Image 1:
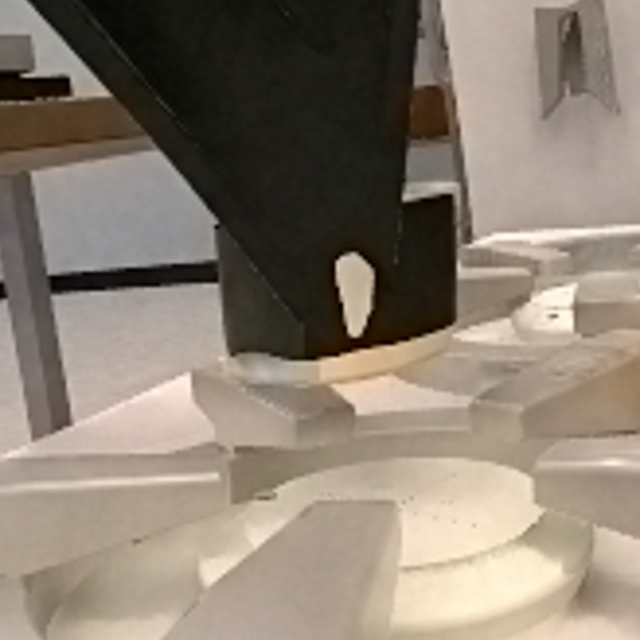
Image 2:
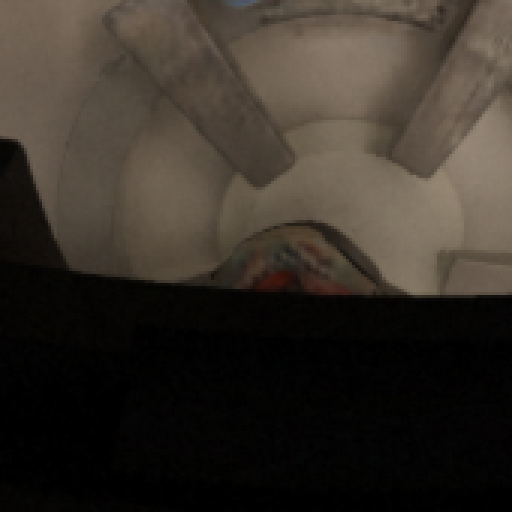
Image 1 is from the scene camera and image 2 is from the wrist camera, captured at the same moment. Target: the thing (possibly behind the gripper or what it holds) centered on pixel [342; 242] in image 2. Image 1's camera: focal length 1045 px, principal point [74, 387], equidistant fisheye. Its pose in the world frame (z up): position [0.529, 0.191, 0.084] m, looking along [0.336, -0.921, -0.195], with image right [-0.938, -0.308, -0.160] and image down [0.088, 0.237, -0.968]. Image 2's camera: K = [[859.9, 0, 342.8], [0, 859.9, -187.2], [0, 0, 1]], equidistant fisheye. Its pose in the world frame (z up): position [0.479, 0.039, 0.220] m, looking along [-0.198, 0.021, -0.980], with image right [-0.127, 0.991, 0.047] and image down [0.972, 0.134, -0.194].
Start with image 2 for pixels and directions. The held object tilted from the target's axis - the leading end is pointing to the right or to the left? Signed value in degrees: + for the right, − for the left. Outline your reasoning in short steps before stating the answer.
Leading end at [303, 294]
10 mm back along its center line: [302, 313]
If it were straight, that would be at [303, 312]
The difference has a component of 1.0 px to the left
At about 5.37 px/mm, that's 1.0 / 5.37 = 0.2 mm
Its back end leans asin(0.2 / 10) = 1° that way, so its leading end points to the right
So: 1

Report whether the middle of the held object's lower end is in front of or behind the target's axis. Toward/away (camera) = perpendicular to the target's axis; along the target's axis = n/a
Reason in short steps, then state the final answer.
Image 2: leading end at [303, 294], target at [342, 242]
Image 1: leading end at [339, 362], target at [393, 504]
Let g be the gap along the axis, d the offset away from image 2's camera, and s the offset to the right in image 2
s ≈ -8.9 mm
In image 2 it looks 9.5 mm out along the axis: 0.3 g + 0.95 d + 0.07 s = 9.5
In image 1 it looks 20.6 mm out along the axis: 0.94 g - 0.05 d - 0.34 s = 20.6
Solving: g = 18.9 mm, d = 4.7 mm
So: Behind

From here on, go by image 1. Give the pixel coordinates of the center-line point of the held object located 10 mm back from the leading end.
[329, 293]

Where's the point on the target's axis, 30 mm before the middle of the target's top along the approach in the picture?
[372, 289]

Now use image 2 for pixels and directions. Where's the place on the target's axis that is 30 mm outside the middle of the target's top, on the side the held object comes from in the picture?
[349, 289]

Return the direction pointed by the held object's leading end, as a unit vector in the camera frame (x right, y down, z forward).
[-0.03, 0.17, 0.98]

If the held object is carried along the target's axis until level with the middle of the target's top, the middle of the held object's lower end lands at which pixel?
[302, 264]

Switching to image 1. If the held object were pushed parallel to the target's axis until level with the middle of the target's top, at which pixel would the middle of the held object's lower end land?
[352, 489]
